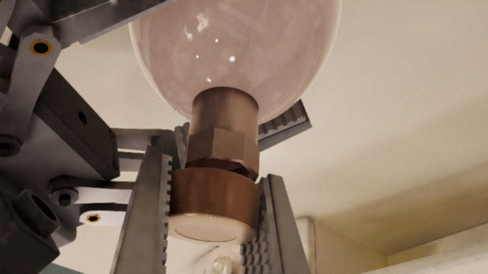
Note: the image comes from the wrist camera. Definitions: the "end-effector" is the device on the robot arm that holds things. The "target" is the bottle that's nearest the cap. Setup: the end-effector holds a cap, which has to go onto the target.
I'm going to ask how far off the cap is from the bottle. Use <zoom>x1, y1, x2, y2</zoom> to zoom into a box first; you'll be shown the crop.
<zoom>140, 130, 280, 270</zoom>
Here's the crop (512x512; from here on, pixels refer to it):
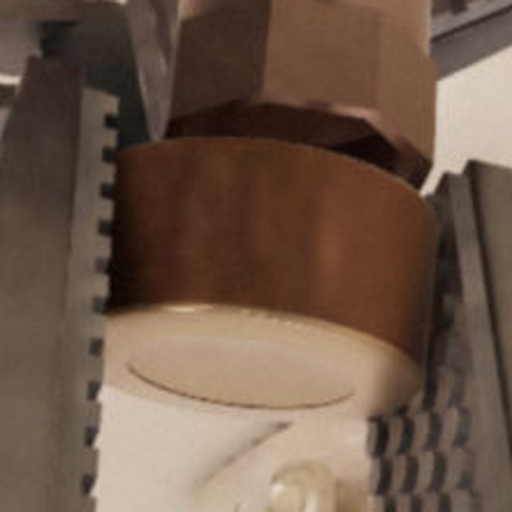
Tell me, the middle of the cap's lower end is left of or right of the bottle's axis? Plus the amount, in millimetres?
left, 1.9 mm
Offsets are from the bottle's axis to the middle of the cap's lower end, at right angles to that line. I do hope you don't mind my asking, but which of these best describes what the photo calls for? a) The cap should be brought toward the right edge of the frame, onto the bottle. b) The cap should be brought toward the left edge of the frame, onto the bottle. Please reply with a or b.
a
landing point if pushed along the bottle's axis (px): [266, 169]
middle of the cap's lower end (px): [263, 204]
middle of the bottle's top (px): [289, 170]
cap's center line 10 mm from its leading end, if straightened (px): [253, 313]
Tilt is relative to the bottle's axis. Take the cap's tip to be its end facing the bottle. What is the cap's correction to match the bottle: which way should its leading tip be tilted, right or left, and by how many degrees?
Left, 2 degrees
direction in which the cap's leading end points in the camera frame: [0.10, -0.89, 0.44]
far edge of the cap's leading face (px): [259, 264]
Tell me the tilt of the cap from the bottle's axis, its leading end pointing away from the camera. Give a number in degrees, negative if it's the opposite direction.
-9
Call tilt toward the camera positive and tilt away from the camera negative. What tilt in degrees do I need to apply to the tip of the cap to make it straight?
-9°
